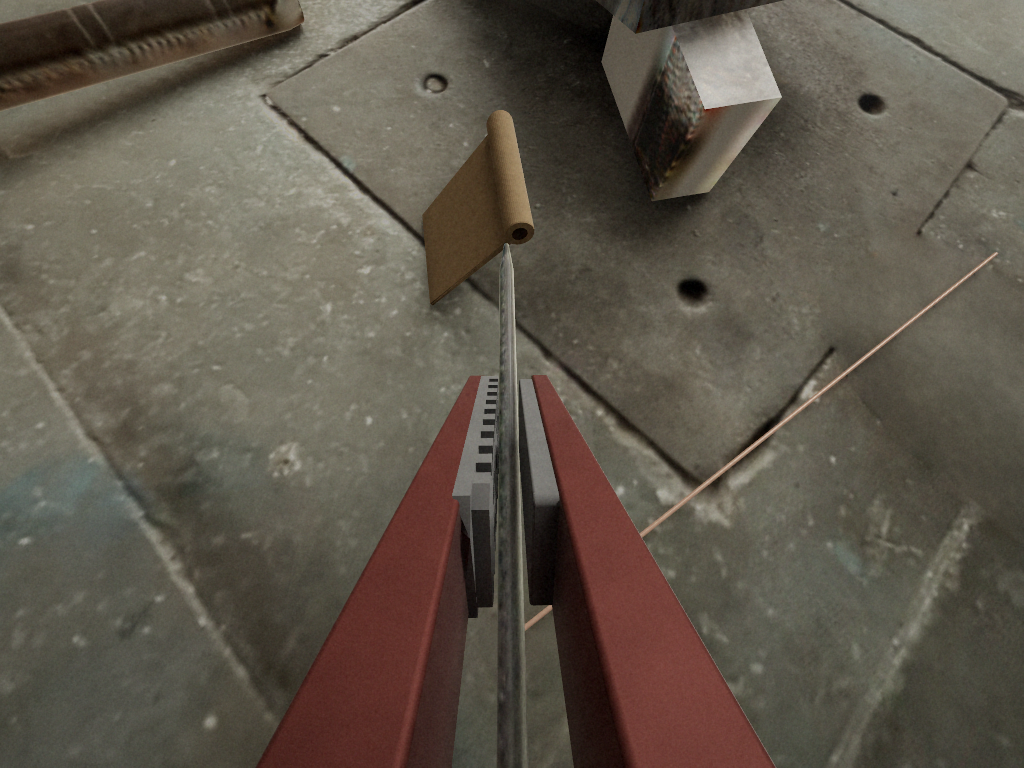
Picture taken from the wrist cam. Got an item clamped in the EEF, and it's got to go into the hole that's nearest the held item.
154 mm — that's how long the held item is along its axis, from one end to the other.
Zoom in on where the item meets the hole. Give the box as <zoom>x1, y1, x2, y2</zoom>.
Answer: <zoom>440, 220, 540, 320</zoom>
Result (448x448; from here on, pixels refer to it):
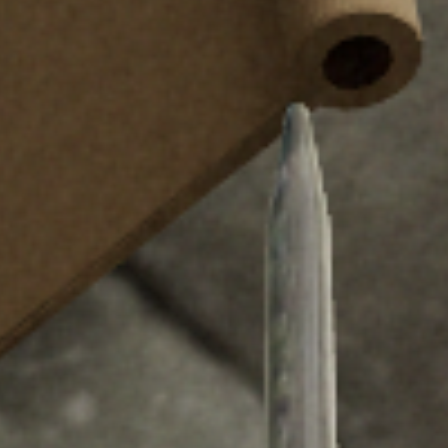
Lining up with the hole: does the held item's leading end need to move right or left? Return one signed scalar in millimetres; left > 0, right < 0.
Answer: -6.0
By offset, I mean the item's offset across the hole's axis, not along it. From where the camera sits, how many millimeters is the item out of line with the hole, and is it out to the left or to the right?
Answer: 6.0 mm, to the left
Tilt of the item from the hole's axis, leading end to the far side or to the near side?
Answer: Far side
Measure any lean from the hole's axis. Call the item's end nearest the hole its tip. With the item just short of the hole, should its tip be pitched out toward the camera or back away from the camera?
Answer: Out toward the camera
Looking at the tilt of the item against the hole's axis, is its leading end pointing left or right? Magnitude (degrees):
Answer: 5° right
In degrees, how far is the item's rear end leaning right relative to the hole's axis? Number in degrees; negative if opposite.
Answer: -5
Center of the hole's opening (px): [357, 62]
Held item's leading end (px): [296, 113]
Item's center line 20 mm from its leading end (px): [299, 276]
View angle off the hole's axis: 50°
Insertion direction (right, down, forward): [-0.15, -0.96, 0.25]
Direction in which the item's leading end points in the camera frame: [-0.02, -0.88, 0.48]
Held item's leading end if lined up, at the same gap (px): [364, 104]
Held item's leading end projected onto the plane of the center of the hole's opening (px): [289, 71]
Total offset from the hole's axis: 6.0 mm
